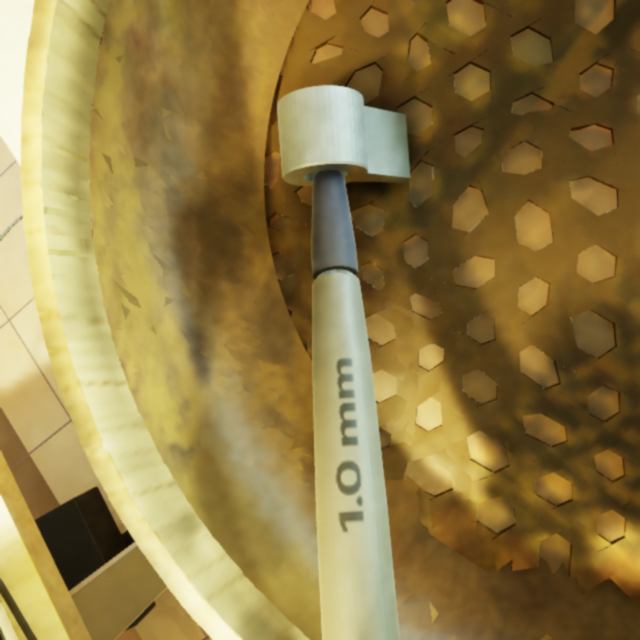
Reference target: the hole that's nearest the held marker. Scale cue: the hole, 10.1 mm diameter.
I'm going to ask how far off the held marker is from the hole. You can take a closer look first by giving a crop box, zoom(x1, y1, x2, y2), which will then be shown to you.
zoom(250, 150, 410, 310)
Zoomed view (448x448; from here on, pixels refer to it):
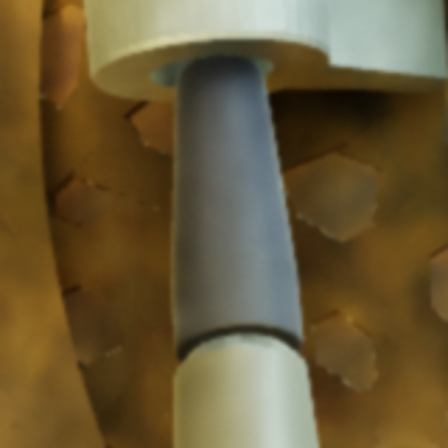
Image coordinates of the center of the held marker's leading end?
(219, 78)
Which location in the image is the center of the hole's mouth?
(211, 72)
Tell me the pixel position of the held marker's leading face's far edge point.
(221, 104)
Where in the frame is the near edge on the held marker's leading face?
(217, 50)
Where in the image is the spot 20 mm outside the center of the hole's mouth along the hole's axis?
(230, 318)
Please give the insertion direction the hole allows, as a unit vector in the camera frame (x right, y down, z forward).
[-0.08, -1.00, -0.01]
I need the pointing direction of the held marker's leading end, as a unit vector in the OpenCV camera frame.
[-0.06, -0.94, 0.34]
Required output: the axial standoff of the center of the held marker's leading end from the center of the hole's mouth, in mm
1.1
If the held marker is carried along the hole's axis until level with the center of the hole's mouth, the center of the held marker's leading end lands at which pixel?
(218, 64)
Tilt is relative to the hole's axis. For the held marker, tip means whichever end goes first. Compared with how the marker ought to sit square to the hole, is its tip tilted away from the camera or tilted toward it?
Away from the camera
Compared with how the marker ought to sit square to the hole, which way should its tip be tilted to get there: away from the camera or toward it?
Toward it
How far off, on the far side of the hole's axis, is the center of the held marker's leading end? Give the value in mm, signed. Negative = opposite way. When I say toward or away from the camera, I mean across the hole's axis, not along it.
-2.4
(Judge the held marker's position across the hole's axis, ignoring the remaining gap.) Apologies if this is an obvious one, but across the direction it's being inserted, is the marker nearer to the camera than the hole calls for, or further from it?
nearer
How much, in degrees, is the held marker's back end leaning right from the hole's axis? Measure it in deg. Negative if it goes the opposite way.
0
